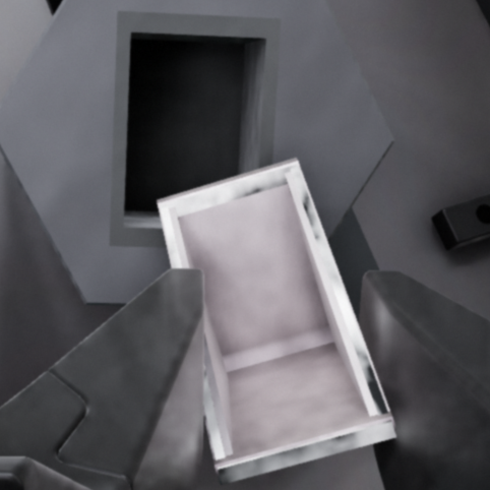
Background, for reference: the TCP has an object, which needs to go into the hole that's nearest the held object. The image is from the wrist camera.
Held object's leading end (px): [256, 276]
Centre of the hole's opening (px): [194, 133]
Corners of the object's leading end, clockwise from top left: [157, 198], [295, 156], [353, 353], [218, 391]
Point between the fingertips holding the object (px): [267, 312]
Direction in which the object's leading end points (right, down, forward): [0.06, -0.14, 0.99]
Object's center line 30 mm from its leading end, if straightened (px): [310, 338]
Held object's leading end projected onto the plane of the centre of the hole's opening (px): [237, 254]
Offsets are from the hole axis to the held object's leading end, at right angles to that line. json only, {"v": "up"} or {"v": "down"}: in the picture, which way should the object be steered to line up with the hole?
{"v": "up"}
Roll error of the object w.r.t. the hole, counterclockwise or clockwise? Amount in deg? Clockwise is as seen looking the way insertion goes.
Counterclockwise, 19.8°
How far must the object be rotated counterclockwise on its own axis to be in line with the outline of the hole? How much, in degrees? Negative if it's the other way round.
-19.8
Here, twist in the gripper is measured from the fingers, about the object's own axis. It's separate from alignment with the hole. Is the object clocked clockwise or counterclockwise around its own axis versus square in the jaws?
Counterclockwise
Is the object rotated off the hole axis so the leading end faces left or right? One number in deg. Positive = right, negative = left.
7.3
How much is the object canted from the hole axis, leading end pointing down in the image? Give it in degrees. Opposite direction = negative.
-0.3
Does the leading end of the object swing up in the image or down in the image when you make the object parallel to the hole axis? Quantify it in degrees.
Down, 0.3°
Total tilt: 7.3°
